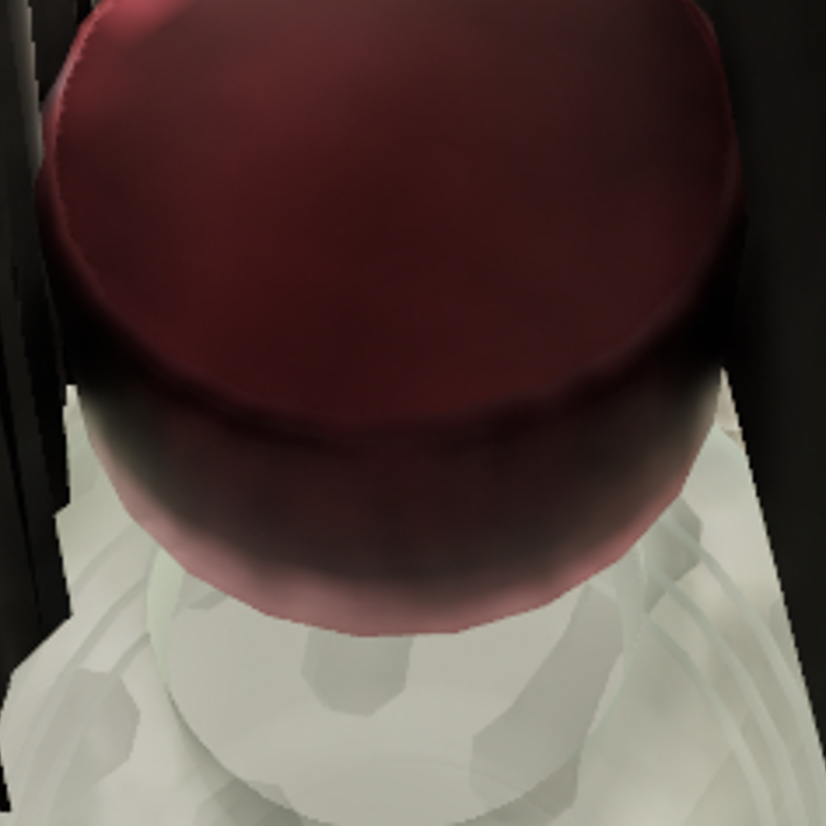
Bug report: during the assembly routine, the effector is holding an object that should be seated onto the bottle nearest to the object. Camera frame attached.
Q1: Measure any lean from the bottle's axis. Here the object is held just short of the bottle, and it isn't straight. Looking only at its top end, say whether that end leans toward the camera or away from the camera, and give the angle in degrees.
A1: Away from the camera, 7°
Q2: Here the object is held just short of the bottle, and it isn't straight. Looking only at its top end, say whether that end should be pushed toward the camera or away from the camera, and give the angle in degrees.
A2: Toward the camera, 7°
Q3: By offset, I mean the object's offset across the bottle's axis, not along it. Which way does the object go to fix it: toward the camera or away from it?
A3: Toward the camera, 3.9 mm.
